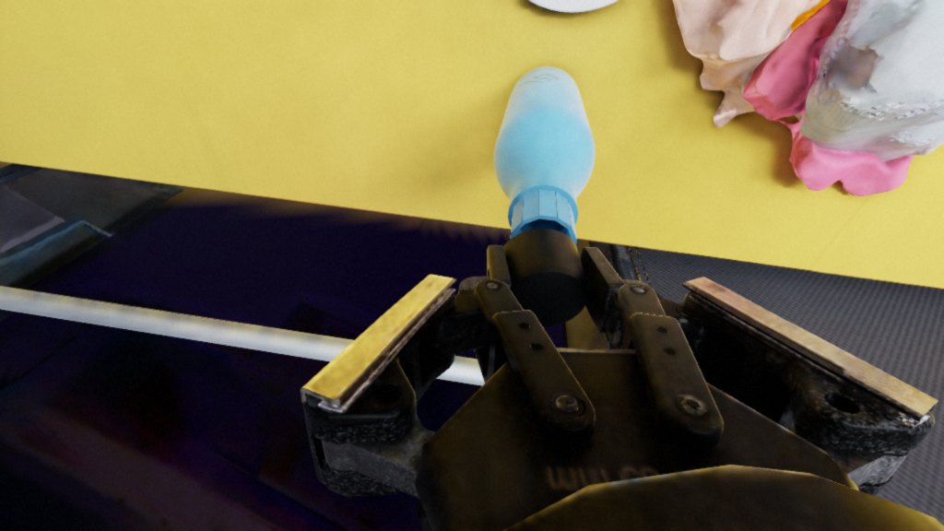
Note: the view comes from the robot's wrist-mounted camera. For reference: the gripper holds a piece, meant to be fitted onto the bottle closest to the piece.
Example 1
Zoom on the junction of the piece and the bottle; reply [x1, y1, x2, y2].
[470, 180, 610, 320]
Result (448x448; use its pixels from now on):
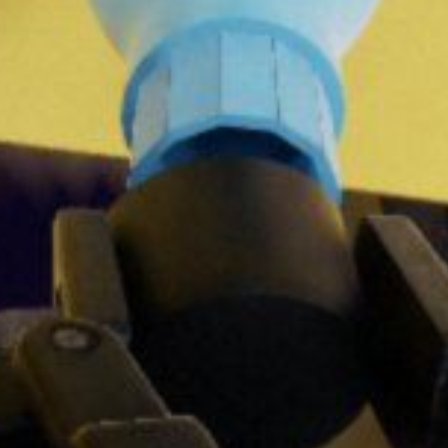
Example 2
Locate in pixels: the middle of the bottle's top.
x=231, y=206
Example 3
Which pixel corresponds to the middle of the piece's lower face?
x=216, y=254
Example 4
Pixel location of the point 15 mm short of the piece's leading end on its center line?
x=228, y=327
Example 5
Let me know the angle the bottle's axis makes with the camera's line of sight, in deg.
35°
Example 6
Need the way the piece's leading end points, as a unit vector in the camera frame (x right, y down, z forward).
[0.01, -0.69, 0.73]
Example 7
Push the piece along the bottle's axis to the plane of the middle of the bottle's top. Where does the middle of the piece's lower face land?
x=216, y=233
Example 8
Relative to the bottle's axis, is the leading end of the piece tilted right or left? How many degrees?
Left, 7°
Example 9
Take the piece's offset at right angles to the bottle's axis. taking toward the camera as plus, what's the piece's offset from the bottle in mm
-5 mm
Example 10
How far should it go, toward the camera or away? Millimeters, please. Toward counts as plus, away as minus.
+5 mm
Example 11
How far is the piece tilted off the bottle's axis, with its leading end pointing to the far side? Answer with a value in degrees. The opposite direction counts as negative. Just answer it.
-6
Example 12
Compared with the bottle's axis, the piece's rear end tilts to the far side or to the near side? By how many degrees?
Far side, 6°
